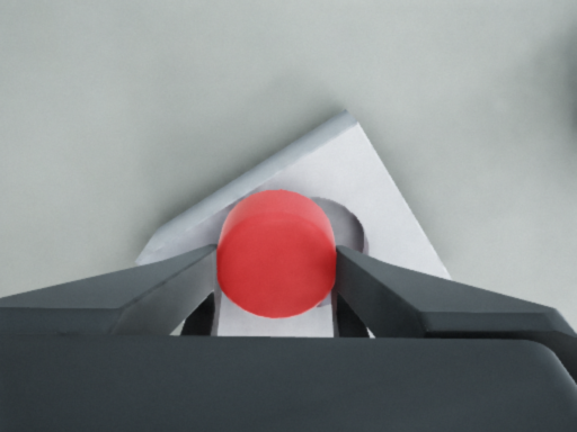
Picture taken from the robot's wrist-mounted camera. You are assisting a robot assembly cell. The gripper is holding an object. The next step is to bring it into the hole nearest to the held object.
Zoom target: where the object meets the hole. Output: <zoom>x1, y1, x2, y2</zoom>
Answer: <zoom>80, 30, 440, 390</zoom>
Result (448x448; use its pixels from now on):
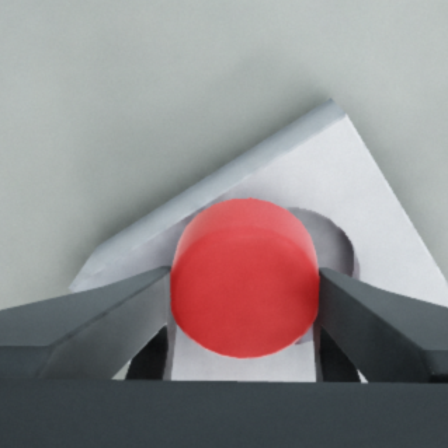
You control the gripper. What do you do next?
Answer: Swing the object's rear end 6 degrees nearer to the camera, pivoting on its leading end. Shift the object 0.0086 m to the right and 0.0058 m further from the camera. Then slide it straight in.
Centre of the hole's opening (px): (285, 278)
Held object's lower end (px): (245, 263)
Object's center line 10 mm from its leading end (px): (245, 285)
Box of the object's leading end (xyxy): [175, 197, 315, 323]
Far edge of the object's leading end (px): (249, 323)
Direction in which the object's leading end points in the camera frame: [0.00, -0.40, 0.91]
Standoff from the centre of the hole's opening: 0.0045 m
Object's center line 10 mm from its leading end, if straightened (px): (245, 280)
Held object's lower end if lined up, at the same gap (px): (286, 286)
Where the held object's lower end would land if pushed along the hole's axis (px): (246, 256)
